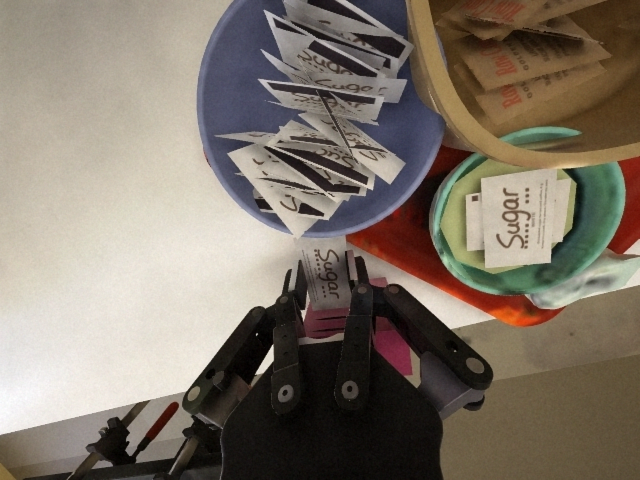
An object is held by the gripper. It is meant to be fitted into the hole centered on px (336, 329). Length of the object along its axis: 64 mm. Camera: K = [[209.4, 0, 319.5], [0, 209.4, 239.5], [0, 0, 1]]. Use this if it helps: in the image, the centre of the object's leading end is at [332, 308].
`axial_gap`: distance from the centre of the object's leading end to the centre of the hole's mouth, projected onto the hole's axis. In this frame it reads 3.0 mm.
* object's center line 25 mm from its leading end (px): [326, 280]
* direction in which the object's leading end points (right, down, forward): [0.18, 0.98, 0.11]
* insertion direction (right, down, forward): [0.19, 0.95, 0.23]
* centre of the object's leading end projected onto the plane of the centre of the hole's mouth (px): [332, 311]
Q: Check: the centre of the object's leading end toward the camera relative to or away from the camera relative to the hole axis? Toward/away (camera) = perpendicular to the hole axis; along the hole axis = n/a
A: away
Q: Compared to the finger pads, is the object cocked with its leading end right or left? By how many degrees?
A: 2° left
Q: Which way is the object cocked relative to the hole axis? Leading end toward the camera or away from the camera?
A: toward
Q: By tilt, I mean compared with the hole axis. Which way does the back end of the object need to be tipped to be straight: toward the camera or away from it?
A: The back end needs to be tipped toward the camera.
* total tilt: 7°
